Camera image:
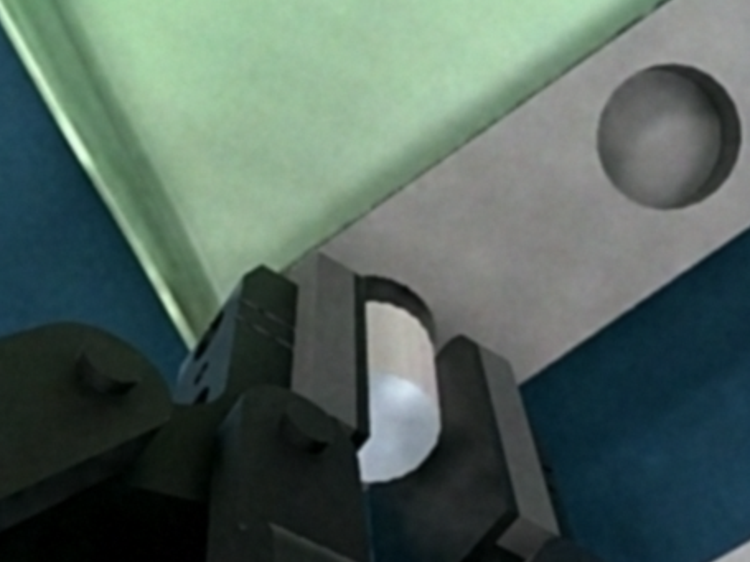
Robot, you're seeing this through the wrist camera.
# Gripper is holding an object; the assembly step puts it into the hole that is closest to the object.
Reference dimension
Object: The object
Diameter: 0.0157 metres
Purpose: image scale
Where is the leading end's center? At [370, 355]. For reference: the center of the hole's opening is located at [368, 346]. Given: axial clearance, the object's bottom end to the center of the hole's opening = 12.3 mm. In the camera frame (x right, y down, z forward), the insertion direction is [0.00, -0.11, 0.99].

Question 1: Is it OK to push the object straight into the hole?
Not yet. Tilt the object's rear end 23° toward the top of the picture, pivoting on its leading end. Then slide it straight in.
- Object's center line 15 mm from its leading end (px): [371, 422]
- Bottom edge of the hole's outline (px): [368, 416]
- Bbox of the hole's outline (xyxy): [297, 275, 440, 416]
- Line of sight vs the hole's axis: 8°
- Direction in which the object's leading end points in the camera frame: [-0.01, -0.49, 0.87]
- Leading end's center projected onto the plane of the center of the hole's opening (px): [370, 342]
